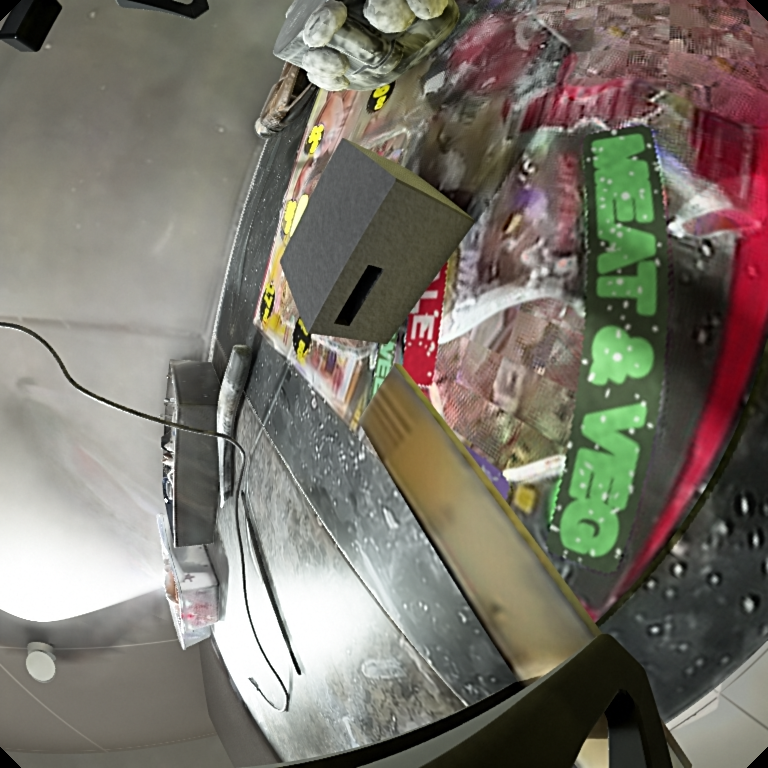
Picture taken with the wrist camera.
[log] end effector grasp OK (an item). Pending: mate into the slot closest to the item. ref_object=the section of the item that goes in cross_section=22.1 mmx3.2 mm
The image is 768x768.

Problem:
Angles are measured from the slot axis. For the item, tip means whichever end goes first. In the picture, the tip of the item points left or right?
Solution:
left
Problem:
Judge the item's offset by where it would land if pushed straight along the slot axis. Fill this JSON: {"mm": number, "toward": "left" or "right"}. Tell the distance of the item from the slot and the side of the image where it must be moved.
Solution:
{"mm": 9, "toward": "right"}
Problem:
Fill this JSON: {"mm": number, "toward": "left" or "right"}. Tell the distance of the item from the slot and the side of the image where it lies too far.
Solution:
{"mm": 9, "toward": "left"}
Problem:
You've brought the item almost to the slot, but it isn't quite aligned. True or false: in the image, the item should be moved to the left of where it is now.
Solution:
False
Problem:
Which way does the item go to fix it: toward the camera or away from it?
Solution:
Toward the camera, 5 mm.
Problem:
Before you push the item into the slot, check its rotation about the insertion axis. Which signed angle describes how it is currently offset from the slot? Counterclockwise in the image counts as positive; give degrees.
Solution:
-5°
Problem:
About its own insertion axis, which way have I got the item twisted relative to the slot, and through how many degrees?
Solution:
Clockwise, through 5 degrees.
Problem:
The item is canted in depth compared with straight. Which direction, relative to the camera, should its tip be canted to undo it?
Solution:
Toward the camera
